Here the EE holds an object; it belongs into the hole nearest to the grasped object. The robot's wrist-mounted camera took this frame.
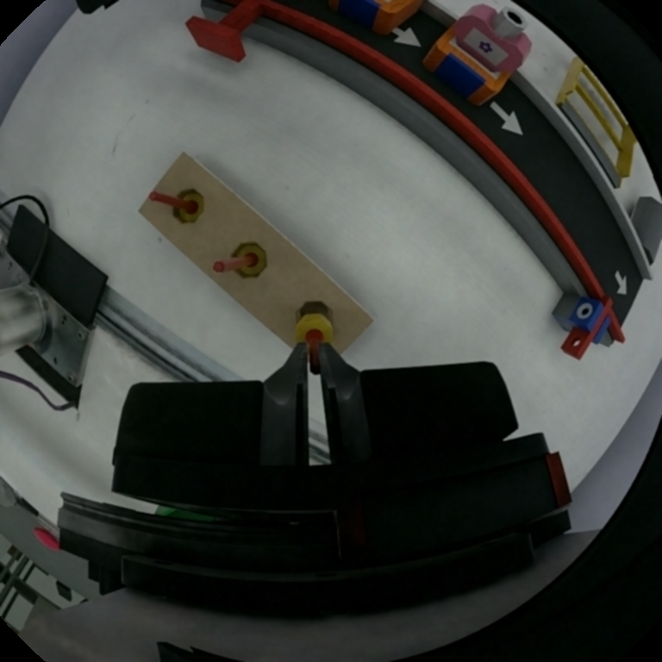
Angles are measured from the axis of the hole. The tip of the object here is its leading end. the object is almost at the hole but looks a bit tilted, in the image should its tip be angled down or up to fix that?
its tip should be angled down.
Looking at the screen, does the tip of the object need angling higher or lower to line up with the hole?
Lower
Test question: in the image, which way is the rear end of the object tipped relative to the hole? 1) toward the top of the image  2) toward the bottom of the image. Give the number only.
2
